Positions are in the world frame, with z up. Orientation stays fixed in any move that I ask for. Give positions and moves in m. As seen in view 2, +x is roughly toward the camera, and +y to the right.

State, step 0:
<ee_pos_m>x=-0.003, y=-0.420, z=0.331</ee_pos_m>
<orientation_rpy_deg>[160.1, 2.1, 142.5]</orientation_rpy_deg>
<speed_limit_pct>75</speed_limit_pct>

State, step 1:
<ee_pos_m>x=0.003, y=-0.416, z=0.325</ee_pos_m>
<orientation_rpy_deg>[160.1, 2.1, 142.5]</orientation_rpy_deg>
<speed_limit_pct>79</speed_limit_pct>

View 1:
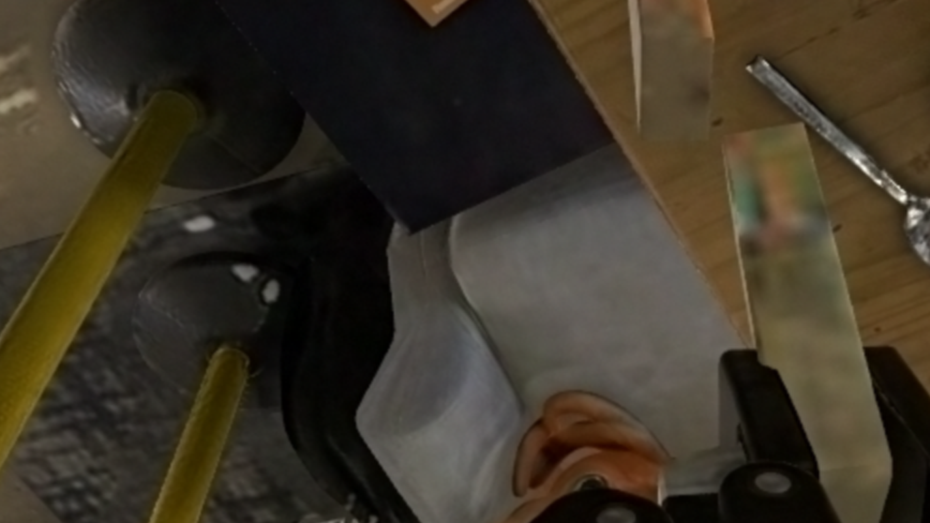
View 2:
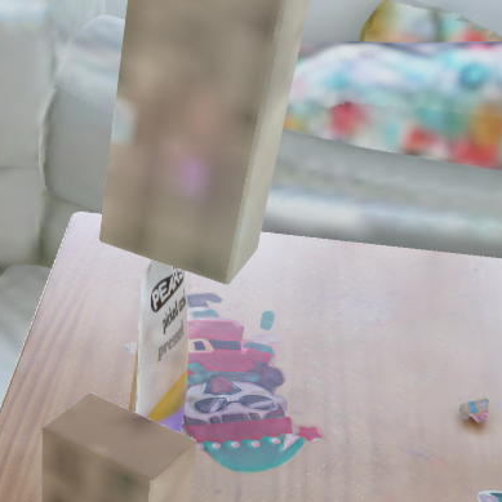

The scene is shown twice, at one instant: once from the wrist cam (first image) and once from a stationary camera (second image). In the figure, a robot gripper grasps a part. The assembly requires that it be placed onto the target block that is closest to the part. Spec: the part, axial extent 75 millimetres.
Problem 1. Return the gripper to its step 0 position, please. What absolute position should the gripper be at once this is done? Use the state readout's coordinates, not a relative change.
x=-0.003, y=-0.420, z=0.331
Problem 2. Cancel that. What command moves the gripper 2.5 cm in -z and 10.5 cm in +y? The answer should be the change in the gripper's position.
x=0.000, y=0.105, z=-0.025
